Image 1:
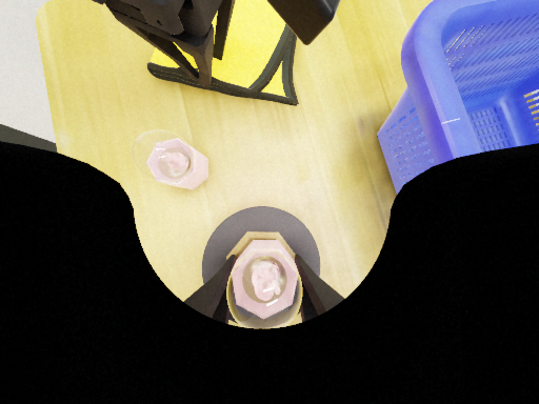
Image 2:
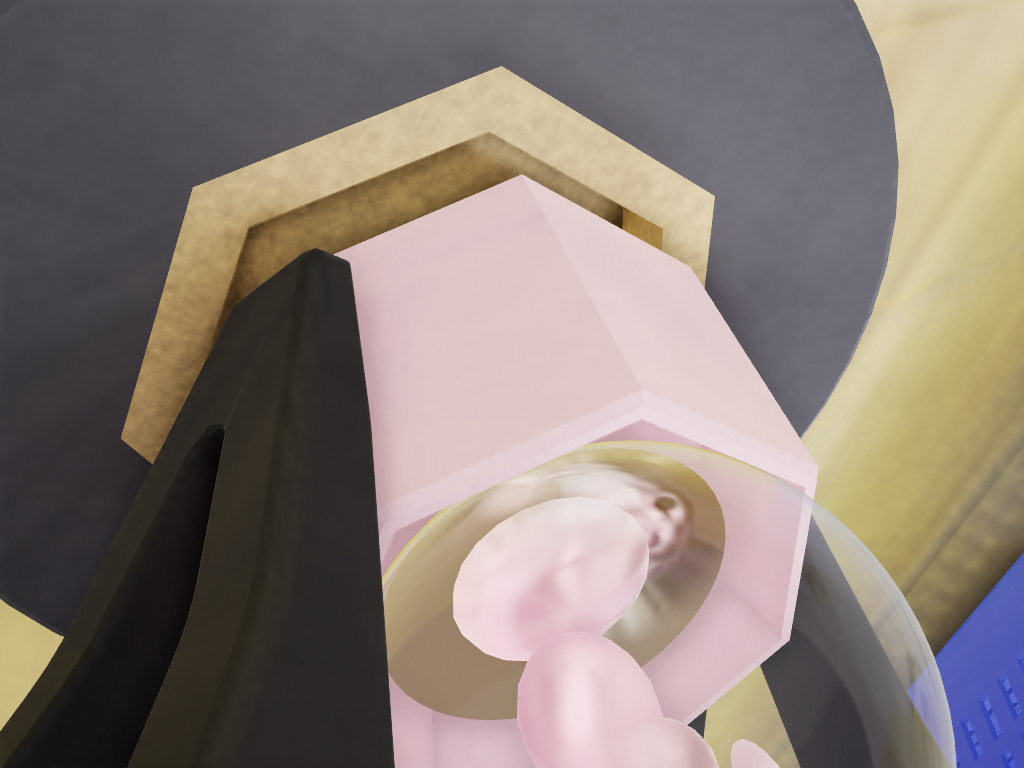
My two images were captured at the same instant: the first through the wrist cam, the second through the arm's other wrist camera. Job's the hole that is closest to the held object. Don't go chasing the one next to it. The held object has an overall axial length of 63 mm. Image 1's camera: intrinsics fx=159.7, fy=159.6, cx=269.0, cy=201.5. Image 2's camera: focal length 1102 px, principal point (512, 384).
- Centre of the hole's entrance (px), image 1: (262, 265)
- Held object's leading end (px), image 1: (265, 267)
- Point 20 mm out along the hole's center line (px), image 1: (262, 273)
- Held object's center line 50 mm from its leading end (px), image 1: (265, 291)
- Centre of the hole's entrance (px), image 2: (443, 366)
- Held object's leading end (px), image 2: (475, 403)
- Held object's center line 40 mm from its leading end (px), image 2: (640, 716)
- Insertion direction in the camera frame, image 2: [-0.31, -0.62, 0.72]
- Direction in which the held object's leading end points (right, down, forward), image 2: [-0.33, -0.57, 0.76]
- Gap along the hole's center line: 4 mm
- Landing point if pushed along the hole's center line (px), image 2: (462, 376)
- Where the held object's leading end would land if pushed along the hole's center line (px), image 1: (265, 265)
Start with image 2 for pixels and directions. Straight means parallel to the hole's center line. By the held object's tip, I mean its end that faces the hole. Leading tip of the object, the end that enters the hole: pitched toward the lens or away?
Away
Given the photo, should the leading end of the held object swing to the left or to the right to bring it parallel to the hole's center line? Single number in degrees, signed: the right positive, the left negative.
2.2
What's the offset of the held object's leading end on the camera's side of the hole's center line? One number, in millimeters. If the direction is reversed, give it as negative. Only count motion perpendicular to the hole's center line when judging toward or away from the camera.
-2
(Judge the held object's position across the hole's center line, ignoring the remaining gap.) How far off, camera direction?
2 mm too far from the camera.
